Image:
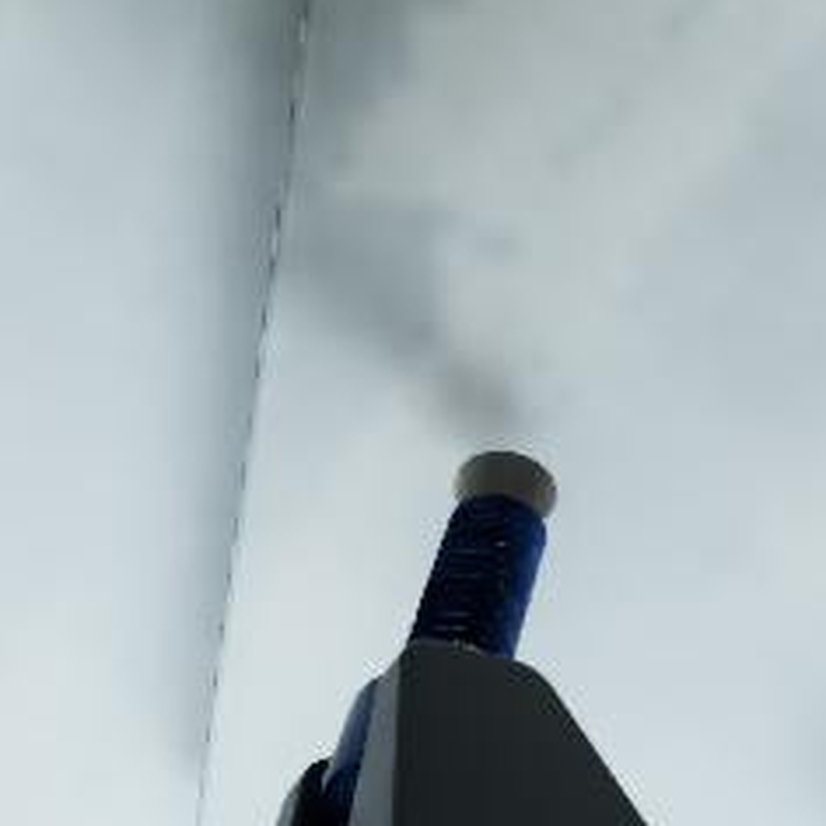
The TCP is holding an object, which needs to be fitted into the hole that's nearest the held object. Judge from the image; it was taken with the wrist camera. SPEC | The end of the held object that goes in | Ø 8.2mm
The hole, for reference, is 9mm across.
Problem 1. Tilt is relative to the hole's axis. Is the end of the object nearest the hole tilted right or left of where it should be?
right
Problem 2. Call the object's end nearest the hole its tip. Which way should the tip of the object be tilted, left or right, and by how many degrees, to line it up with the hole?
Left, 5.6 degrees
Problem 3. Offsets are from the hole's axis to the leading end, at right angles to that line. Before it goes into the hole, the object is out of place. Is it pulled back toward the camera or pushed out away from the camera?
Pulled back
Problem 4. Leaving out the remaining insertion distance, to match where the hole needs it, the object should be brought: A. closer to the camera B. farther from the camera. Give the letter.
B
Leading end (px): (498, 528)
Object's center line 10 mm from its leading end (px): (470, 618)
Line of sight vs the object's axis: 45.8 degrees
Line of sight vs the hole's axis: 43.9 degrees
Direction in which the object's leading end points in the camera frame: [0.19, -0.52, 0.83]
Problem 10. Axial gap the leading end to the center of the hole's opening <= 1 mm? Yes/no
No
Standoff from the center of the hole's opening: 0.68 cm
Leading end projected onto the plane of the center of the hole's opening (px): (508, 471)
